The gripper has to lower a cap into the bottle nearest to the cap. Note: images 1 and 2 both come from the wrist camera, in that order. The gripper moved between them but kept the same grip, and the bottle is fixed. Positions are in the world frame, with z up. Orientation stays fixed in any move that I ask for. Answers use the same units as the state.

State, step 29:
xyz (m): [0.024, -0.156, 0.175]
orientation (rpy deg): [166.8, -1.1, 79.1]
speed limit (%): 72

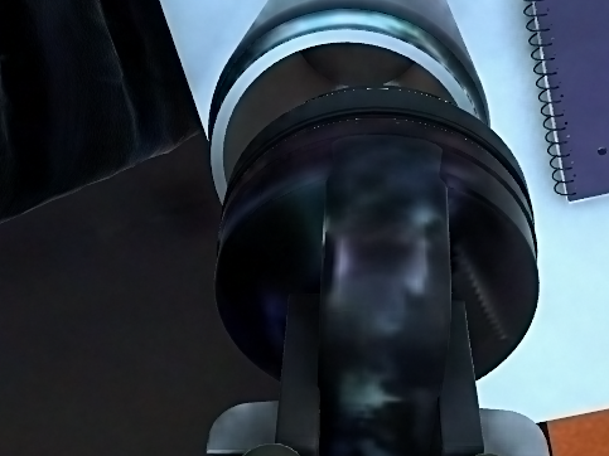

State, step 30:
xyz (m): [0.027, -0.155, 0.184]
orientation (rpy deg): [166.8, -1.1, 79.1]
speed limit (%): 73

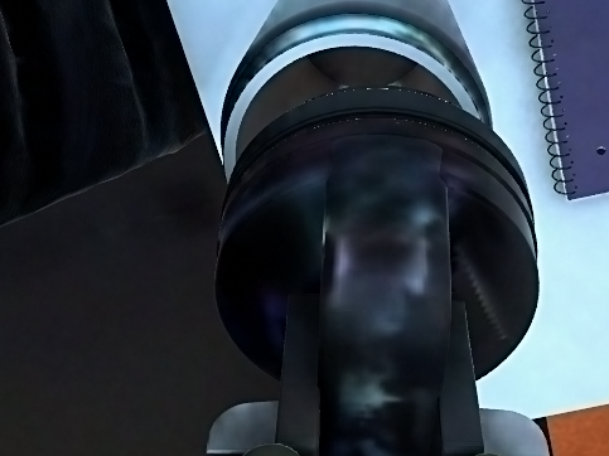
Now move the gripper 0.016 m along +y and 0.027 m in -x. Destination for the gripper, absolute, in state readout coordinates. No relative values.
[0.000, -0.139, 0.184]
